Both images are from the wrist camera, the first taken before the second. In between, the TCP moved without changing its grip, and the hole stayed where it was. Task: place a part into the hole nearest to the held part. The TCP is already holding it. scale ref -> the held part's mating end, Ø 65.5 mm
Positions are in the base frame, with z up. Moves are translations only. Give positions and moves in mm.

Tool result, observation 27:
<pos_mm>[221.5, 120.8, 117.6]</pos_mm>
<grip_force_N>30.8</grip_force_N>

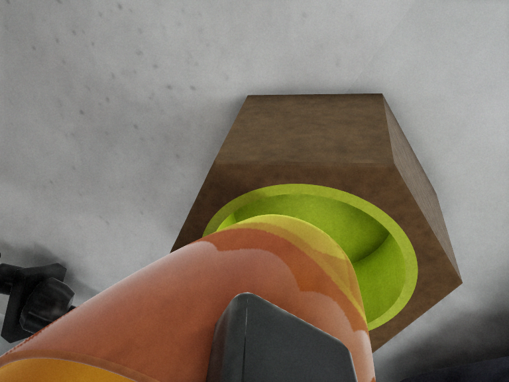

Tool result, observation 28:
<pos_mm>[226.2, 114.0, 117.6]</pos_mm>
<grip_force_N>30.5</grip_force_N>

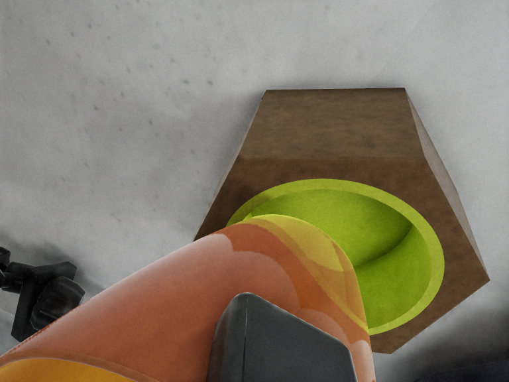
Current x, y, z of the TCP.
[226.2, 114.0, 117.6]
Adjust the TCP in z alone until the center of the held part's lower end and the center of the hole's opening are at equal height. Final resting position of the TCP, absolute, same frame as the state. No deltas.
[226.2, 114.0, 106.8]
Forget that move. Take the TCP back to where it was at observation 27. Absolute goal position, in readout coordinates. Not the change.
[221.5, 120.8, 117.6]
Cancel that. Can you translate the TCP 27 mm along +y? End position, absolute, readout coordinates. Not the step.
[226.2, 141.0, 117.6]
